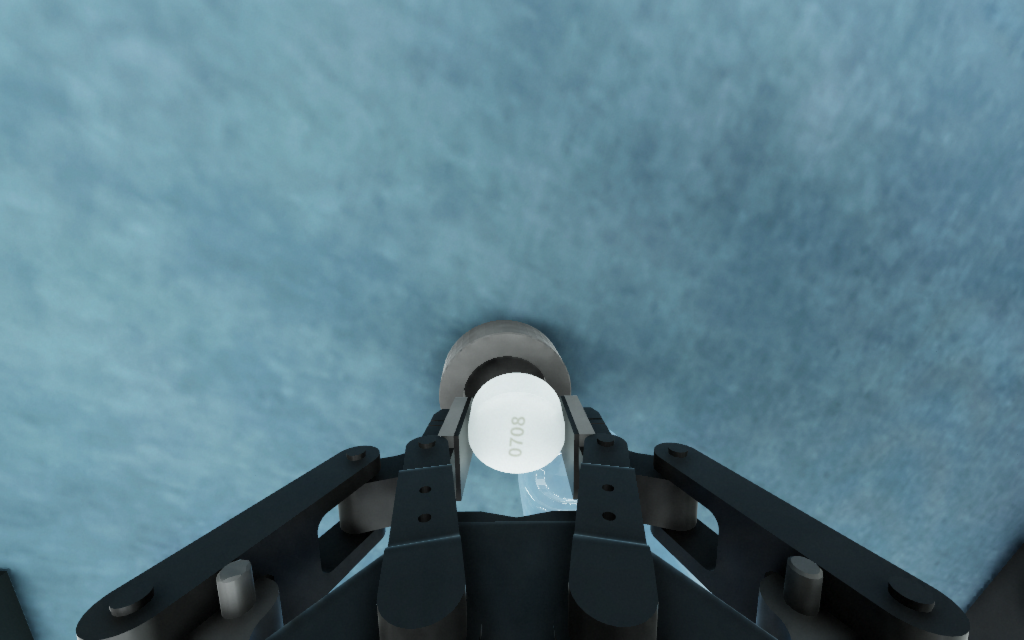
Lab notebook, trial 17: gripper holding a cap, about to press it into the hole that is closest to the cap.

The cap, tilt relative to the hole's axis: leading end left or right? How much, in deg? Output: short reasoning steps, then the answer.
Leading end at [516, 410]
10 mm back along its center line: [516, 425]
If it were straight, that would be at [518, 423]
The difference has a component of 2.8 px left
At about 2.65 px/mm, that's 2.8 / 2.65 = 1.1 mm
Its tail end leans asin(1.1 / 10) = 6° that way, so its leading end points right
Answer: 6 deg right
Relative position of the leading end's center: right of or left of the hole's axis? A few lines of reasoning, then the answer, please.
Leading end at [516, 410], hole at [506, 396]
Gap along the axis ≈ 13.0 mm
Pushed straight in, it lands at [513, 395]
Its miss has a component of 7.1 px right
Scale that way ≈ 2.3 px/mm
Offset = 7.1 / 2.3 = 3.1 mm
Answer: Right
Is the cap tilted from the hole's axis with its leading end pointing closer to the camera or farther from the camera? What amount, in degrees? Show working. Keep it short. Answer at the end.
If it were straight, the cap would be seen about 30° from end-on
It's seen about 35° from end-on
Its tail end leans 35 - 30 = 5° farther from the camera, so its leading end points closer to the camera
Answer: 5 deg closer
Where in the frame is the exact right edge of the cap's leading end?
[560, 404]
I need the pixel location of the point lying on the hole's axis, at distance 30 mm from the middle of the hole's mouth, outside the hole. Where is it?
[512, 434]
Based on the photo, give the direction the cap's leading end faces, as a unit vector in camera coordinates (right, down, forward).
[0.00, -0.37, 0.93]
